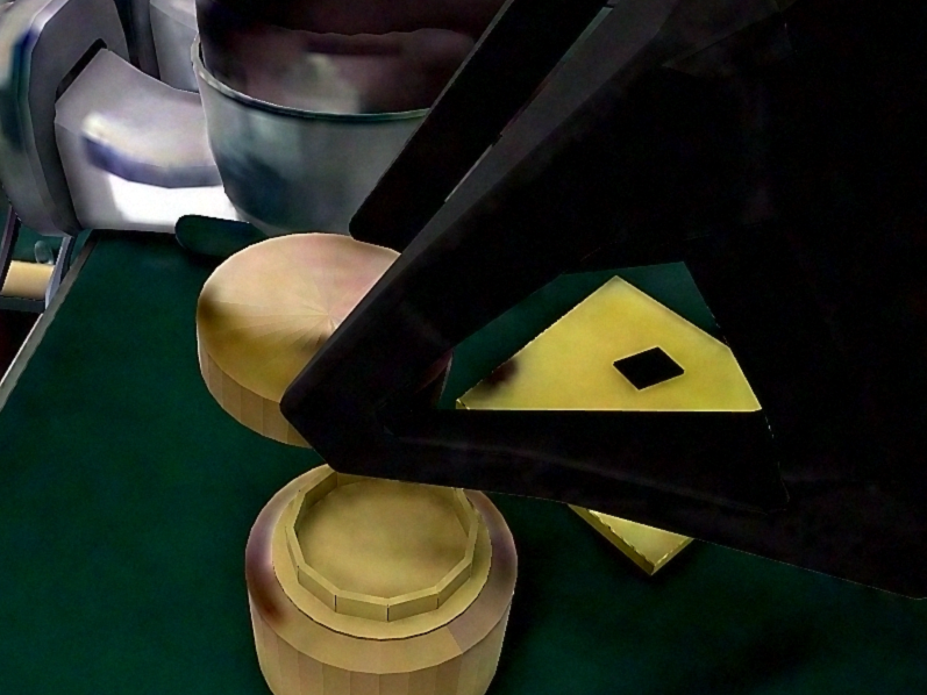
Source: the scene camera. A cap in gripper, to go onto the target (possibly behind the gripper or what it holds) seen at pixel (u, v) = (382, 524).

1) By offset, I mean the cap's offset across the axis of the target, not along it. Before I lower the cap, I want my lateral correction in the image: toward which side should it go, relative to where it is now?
The right.

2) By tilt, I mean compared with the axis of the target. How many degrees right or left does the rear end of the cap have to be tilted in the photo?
5° left.

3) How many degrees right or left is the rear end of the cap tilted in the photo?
5° right.

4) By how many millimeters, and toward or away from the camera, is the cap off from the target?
10 mm away from the camera.

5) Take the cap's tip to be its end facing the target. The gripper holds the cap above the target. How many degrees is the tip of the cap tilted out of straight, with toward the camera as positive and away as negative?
-5°
